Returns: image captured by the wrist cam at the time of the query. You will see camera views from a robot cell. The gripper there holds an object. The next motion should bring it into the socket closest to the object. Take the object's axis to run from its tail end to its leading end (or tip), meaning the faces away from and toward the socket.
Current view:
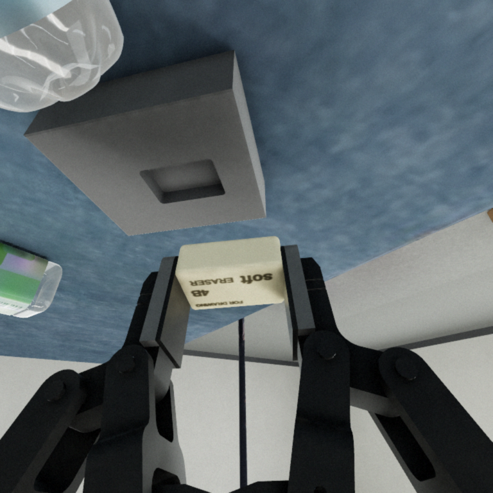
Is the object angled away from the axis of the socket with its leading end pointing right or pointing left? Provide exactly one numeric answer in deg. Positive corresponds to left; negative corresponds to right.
-2
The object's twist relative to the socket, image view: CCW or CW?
CW
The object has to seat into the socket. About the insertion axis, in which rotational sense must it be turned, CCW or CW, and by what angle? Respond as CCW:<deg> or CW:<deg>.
CCW:5
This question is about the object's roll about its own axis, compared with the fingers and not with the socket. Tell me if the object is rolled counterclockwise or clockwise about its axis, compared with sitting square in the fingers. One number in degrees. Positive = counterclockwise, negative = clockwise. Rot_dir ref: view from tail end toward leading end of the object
0
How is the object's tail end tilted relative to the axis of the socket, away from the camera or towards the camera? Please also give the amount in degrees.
13° towards
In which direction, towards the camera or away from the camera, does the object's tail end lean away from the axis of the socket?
Towards
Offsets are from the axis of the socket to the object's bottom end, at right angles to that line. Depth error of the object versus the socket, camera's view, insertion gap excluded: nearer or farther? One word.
nearer
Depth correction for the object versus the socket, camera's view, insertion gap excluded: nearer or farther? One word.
farther
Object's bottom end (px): (233, 259)
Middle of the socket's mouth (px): (183, 183)
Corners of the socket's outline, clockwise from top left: (137, 171), (211, 158), (226, 194), (161, 204)
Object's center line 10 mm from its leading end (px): (233, 278)
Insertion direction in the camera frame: [0.00, -0.85, 0.52]
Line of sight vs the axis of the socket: 47°
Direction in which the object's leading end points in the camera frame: [-0.01, -0.71, 0.70]
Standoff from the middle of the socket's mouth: 55 mm
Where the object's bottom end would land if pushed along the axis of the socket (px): (236, 170)
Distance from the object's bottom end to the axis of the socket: 31 mm
